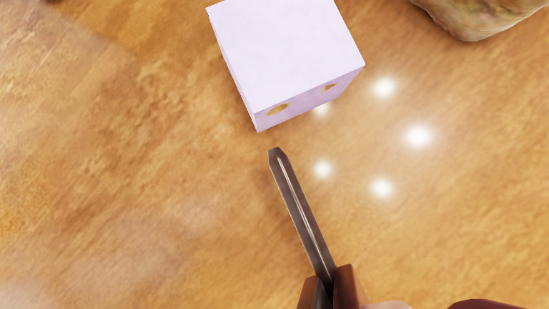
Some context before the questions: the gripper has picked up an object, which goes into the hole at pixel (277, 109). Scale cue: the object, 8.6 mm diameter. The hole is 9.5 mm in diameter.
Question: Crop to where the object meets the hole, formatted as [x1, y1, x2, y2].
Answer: [180, 90, 350, 260]
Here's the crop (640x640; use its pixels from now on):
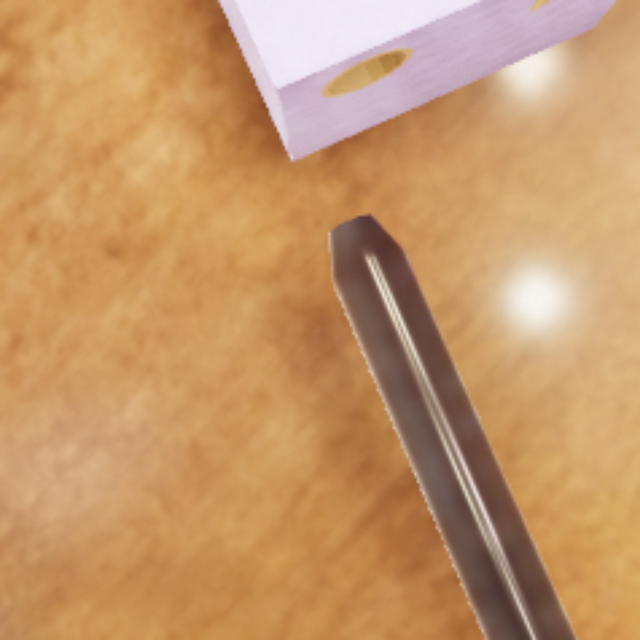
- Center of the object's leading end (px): x=349, y=224
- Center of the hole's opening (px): x=367, y=73
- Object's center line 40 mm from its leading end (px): x=502, y=572
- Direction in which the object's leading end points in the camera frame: [-0.40, -0.90, 0.16]
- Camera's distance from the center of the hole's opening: 10.2 cm
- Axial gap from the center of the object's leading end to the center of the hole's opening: 14.6 mm
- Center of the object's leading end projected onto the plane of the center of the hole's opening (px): x=296, y=106
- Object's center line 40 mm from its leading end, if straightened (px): x=504, y=563

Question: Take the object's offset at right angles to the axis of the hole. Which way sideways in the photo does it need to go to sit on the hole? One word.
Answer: right

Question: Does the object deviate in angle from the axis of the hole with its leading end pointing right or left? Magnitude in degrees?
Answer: Right, 1°

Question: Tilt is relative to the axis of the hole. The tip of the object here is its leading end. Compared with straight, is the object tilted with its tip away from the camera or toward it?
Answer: It's tilted with its tip away from the camera.

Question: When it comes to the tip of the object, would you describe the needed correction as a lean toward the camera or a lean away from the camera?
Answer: Toward
